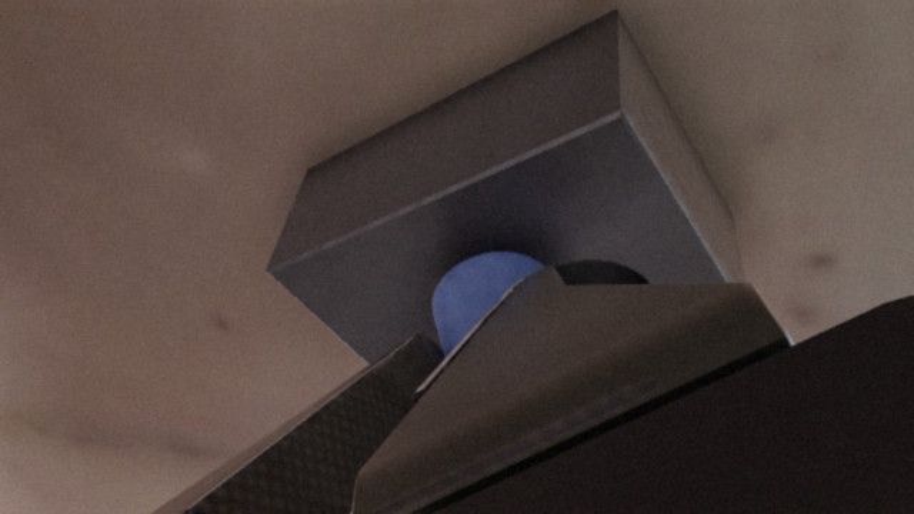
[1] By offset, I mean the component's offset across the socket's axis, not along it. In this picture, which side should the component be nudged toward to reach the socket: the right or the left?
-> It should be nudged toward the right.
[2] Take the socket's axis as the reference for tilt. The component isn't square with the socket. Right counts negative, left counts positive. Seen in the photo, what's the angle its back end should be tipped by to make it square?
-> 13°
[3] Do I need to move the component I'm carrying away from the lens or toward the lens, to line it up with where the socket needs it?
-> I need to move it away from the lens.
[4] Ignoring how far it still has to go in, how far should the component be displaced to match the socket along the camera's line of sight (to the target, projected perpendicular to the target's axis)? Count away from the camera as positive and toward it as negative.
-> +4.8 mm
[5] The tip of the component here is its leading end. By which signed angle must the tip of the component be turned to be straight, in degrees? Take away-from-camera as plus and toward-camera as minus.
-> -7°
